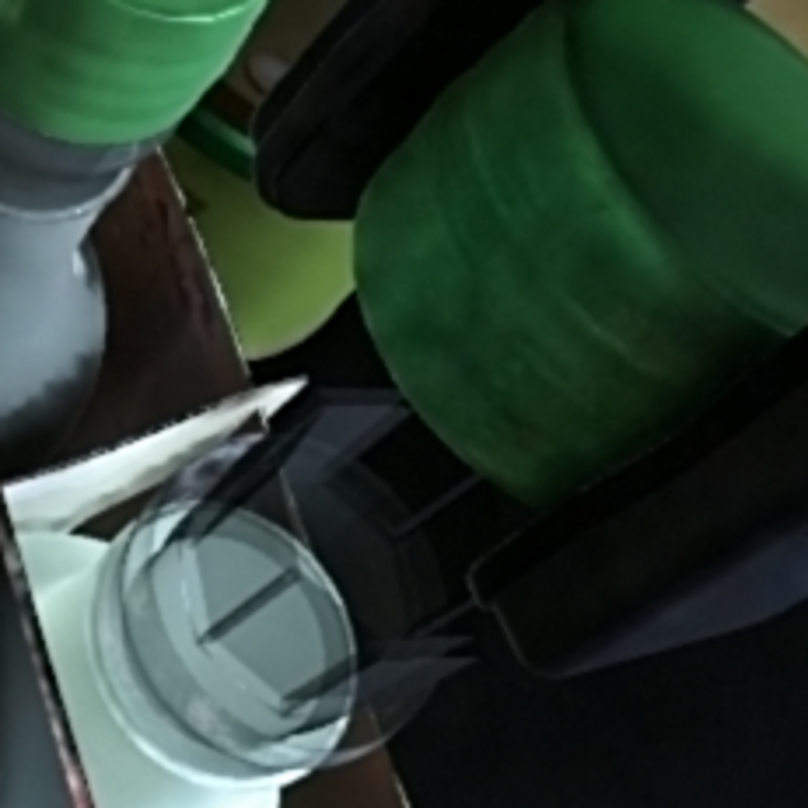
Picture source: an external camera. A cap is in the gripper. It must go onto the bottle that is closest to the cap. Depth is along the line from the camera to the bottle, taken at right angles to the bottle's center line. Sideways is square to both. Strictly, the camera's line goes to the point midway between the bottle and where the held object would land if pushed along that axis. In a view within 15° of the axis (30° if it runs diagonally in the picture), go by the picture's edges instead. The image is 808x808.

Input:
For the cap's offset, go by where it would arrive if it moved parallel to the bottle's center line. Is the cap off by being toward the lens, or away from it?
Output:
Toward the lens, 2 mm.

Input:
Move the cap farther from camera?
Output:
Yes

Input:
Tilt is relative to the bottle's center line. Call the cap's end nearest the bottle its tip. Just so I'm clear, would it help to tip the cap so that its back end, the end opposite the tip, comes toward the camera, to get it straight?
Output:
Yes

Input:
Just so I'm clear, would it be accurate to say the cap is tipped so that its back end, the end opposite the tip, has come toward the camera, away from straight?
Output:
No

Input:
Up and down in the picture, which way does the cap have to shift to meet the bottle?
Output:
Down

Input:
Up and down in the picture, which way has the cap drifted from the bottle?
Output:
Up

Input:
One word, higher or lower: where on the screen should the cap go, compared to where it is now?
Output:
lower

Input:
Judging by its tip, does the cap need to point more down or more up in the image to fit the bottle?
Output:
up

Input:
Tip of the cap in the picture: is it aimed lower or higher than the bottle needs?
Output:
lower

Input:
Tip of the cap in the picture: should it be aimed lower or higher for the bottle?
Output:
higher
